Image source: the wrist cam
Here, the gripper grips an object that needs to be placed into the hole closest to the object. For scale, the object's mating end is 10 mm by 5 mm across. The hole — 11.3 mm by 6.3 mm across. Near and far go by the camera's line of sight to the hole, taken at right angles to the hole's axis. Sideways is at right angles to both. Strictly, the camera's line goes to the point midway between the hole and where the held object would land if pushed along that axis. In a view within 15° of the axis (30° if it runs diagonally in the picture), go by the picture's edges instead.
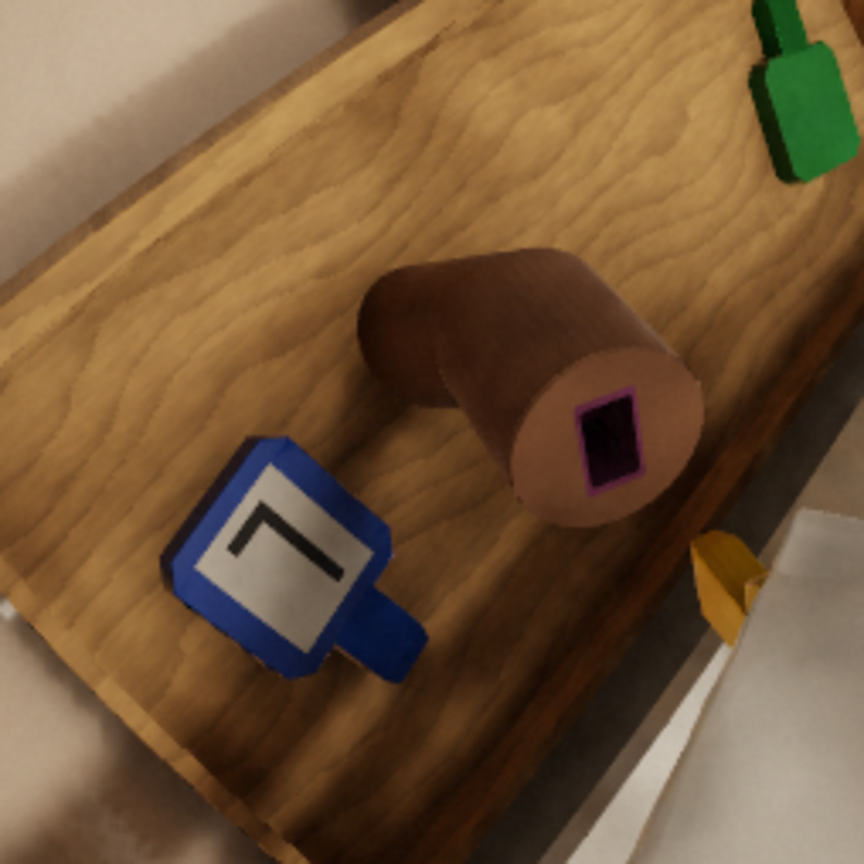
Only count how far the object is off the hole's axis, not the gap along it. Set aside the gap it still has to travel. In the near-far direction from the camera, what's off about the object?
It's too far from the camera.
